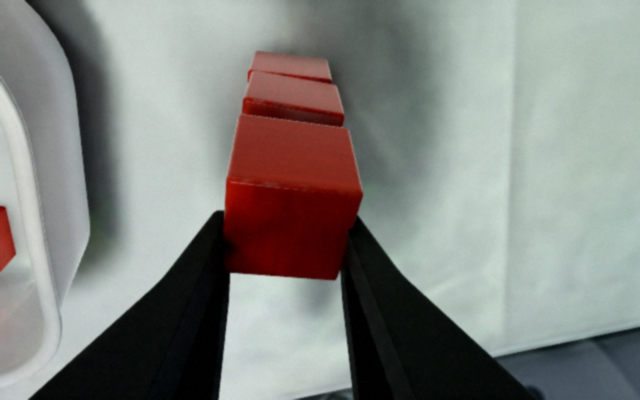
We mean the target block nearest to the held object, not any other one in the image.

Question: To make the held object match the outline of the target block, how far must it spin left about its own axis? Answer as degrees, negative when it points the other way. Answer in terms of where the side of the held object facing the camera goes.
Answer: -1.0
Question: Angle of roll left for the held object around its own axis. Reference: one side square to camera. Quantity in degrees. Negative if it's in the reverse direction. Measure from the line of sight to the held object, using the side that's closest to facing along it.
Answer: -7.8
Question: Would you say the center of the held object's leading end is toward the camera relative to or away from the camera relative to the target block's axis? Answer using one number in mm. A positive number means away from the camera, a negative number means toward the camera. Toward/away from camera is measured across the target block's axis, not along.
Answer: -0.1
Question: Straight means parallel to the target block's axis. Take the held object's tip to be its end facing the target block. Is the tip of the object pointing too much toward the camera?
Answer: Yes
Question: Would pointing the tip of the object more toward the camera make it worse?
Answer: Yes
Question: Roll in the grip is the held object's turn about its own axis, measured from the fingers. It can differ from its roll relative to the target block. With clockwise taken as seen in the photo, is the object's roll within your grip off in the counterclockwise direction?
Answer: No
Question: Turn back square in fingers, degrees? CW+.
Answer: -8.3°
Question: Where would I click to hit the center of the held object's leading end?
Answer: [287, 165]
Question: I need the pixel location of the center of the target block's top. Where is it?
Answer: [287, 152]
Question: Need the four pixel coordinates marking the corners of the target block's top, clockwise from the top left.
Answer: [242, 97], [346, 114], [325, 200], [233, 187]
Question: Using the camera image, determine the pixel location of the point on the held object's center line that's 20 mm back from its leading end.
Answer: [287, 208]
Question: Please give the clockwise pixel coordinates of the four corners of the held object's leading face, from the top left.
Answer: [238, 111], [349, 126], [328, 209], [232, 200]
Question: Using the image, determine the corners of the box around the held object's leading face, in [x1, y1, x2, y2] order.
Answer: [232, 111, 349, 209]
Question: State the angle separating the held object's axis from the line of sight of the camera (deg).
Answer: 34.5°
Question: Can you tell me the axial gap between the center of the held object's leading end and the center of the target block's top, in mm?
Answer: 9.0 mm
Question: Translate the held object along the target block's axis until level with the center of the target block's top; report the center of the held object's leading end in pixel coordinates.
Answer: [288, 152]
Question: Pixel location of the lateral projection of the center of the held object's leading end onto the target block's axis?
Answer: [287, 165]
